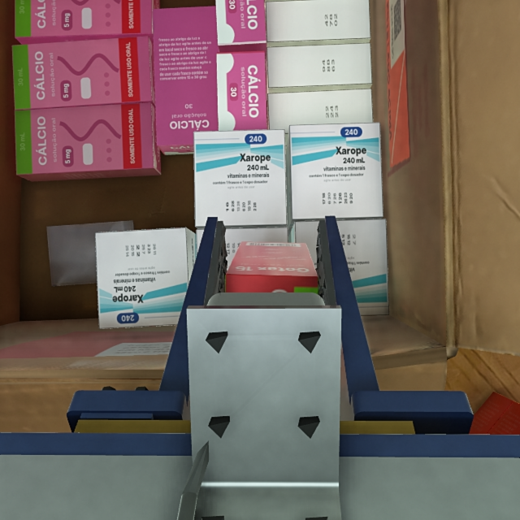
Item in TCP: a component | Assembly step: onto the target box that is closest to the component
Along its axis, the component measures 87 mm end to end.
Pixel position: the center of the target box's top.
(242, 276)
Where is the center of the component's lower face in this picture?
(272, 280)
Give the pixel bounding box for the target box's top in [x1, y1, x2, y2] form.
[195, 226, 290, 326]
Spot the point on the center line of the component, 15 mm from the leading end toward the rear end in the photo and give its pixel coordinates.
(272, 286)
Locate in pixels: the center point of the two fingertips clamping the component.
(271, 248)
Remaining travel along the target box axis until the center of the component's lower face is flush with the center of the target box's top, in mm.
Hard to tell from nearly end-on: about 60 to 99 mm. A side view would help.
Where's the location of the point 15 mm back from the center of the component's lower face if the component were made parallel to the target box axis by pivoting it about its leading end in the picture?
(272, 280)
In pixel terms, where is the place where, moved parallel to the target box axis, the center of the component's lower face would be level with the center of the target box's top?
(272, 281)
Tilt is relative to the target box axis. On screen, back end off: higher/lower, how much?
Lower, 12.0°
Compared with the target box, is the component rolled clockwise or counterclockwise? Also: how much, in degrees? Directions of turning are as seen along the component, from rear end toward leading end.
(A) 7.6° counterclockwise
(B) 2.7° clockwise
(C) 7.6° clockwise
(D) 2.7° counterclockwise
B
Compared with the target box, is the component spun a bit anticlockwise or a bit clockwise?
clockwise
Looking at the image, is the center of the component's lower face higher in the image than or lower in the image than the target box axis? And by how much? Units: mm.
lower, 3.4 mm
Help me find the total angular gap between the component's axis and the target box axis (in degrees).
12.0°
